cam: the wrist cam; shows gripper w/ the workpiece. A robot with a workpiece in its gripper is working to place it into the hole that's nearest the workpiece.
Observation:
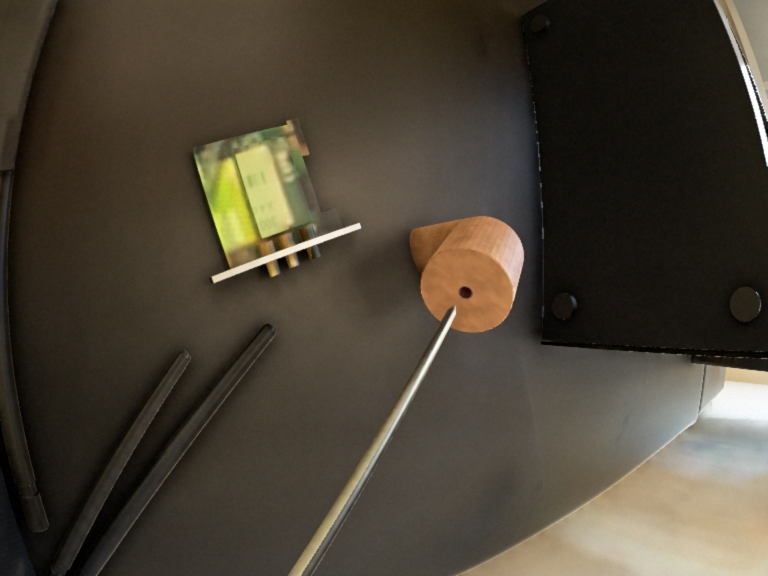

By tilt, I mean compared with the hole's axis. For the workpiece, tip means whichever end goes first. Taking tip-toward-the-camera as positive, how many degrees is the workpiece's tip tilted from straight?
-4 degrees

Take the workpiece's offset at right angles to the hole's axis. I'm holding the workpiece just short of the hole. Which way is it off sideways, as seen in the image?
Left.

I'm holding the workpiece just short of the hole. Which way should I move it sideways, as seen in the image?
Right.

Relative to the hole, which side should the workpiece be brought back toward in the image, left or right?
Right
